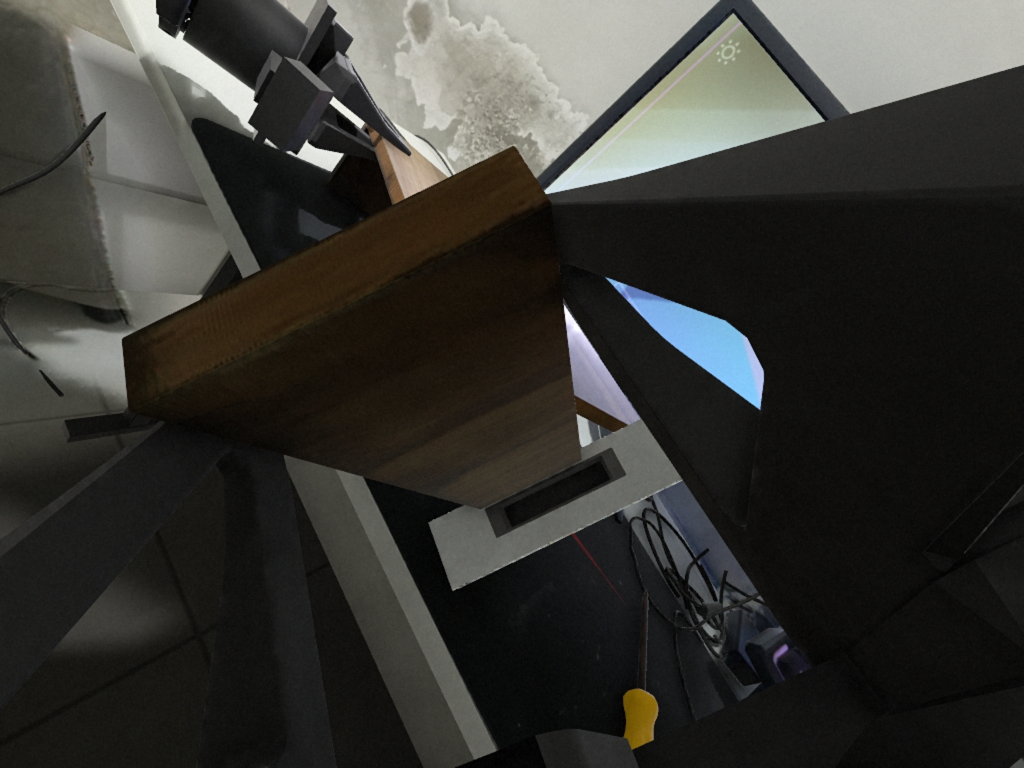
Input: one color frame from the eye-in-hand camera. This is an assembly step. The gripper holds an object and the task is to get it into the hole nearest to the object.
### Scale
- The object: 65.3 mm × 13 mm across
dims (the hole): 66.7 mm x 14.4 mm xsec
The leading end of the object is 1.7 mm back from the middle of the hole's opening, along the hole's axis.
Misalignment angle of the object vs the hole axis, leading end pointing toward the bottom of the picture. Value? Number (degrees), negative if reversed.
1
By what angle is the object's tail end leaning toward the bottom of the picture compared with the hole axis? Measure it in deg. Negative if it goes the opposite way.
-1
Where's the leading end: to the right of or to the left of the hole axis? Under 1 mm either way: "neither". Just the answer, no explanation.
Left
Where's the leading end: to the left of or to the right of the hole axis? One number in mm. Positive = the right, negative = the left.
-16
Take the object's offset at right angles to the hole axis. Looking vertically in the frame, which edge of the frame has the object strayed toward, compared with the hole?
The top edge
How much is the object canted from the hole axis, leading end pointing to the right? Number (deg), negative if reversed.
0
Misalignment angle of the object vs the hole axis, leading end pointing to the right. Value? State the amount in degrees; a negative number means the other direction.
0
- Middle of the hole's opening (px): [554, 492]
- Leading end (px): [526, 474]
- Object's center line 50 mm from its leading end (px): [512, 460]
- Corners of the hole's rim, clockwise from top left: [497, 505], [601, 455], [613, 478], [507, 529]
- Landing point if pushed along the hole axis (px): [526, 475]
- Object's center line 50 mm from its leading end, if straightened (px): [512, 461]
